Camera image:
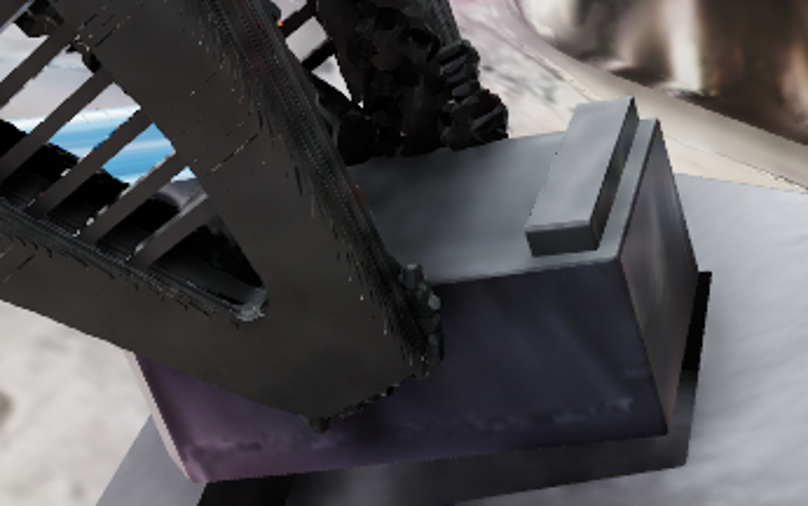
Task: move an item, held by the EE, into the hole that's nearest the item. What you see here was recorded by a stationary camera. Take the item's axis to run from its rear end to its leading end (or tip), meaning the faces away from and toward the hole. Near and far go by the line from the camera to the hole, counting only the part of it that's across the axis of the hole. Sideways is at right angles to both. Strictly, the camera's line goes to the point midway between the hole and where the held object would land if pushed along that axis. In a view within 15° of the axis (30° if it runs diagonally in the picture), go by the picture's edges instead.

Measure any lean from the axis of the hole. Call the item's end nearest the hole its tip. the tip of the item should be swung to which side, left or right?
right
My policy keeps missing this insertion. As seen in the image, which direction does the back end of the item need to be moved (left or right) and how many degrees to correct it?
Left, 7 degrees
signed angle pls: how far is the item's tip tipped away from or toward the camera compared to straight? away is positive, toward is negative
-2°
